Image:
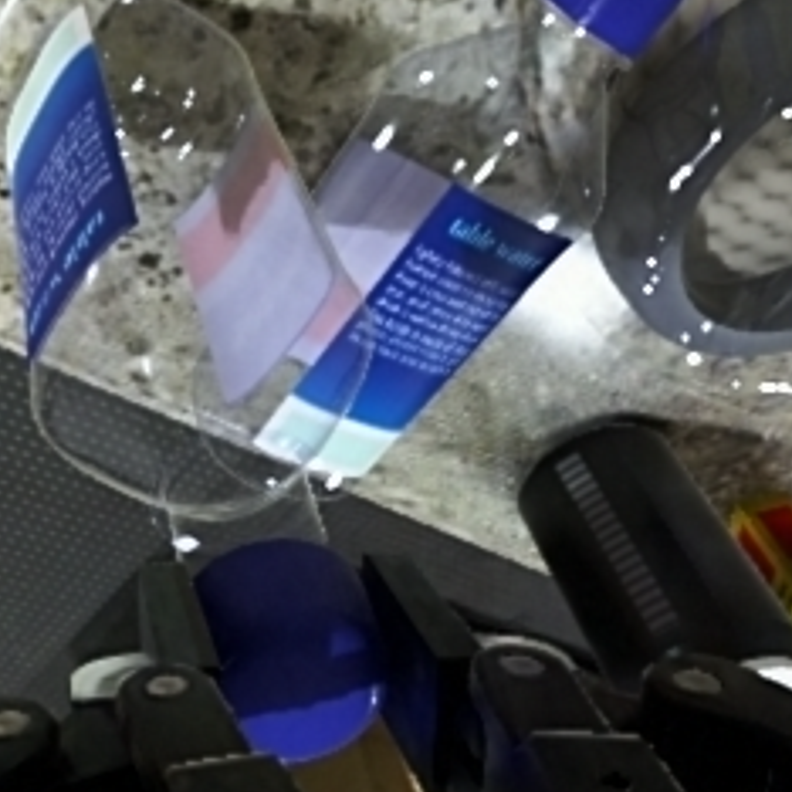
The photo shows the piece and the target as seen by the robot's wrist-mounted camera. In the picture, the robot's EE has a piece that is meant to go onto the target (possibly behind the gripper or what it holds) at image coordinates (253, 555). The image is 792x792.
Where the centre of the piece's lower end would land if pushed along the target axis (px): [253, 556]
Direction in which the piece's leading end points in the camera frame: [-0.10, -0.55, 0.83]
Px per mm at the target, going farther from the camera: 3.6
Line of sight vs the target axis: 52°
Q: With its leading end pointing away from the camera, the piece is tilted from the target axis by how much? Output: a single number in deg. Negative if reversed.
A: 13
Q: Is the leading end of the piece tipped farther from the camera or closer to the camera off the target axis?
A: Farther
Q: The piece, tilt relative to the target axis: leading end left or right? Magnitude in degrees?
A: 0°
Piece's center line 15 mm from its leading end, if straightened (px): [292, 693]
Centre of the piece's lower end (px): [269, 614]
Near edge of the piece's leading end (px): [249, 541]
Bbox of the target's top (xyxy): [180, 504, 326, 602]
